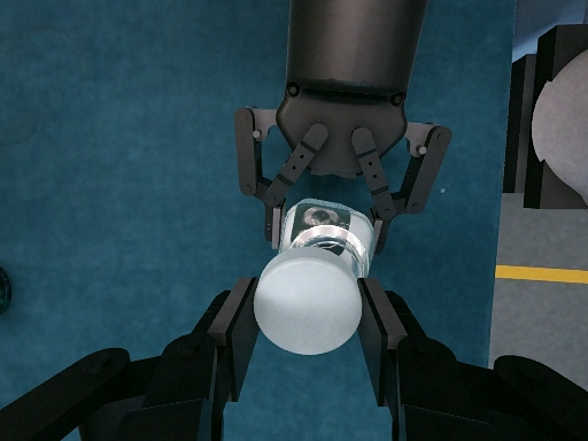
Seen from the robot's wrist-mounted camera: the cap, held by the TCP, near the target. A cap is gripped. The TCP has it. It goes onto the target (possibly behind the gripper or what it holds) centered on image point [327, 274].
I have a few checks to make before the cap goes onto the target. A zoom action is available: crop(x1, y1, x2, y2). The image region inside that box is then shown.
crop(200, 210, 410, 420)
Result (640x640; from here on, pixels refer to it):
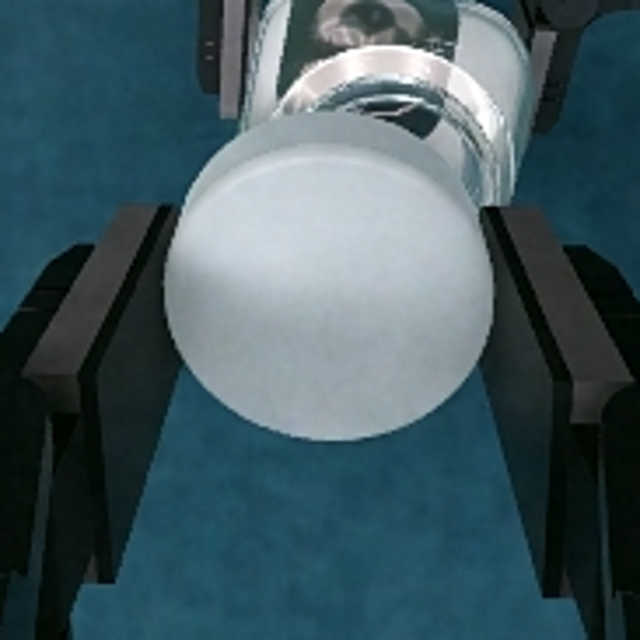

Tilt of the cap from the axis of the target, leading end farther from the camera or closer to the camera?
Closer

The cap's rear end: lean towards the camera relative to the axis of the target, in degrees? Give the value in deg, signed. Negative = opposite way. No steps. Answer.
-9

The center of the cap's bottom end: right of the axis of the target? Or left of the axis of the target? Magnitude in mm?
Left, 9 mm
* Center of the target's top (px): [389, 194]
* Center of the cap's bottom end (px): [328, 253]
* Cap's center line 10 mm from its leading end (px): [327, 296]
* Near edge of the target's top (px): [383, 92]
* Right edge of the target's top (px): [494, 189]
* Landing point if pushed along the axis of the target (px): [331, 193]
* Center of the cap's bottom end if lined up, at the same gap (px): [400, 254]
